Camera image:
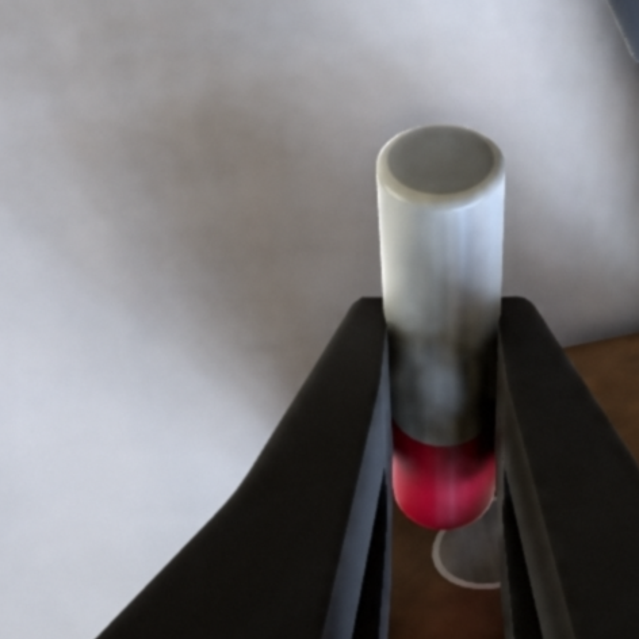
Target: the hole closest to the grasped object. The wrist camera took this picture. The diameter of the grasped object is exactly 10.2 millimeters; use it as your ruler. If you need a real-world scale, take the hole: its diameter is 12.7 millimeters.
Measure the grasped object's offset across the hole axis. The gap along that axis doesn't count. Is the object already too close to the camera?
No

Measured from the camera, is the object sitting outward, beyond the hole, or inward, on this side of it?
Outward

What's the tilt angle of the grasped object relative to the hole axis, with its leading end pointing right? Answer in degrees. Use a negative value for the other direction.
-9

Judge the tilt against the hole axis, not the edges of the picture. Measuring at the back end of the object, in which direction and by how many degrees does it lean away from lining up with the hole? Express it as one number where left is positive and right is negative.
-9°

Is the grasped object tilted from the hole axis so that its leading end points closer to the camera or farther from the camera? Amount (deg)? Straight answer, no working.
farther, 23°

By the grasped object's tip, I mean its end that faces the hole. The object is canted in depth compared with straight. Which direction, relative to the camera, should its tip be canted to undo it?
Toward the camera
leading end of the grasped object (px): (444, 493)
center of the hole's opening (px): (498, 539)
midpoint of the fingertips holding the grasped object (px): (442, 345)
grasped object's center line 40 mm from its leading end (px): (441, 198)
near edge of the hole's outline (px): (511, 579)
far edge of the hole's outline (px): (487, 502)
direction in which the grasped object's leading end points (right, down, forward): [0.02, 0.82, 0.56]
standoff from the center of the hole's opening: 0.0065 m
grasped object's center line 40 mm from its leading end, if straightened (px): (342, 128)
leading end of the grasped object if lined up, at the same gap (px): (484, 485)
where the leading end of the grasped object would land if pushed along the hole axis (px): (459, 546)
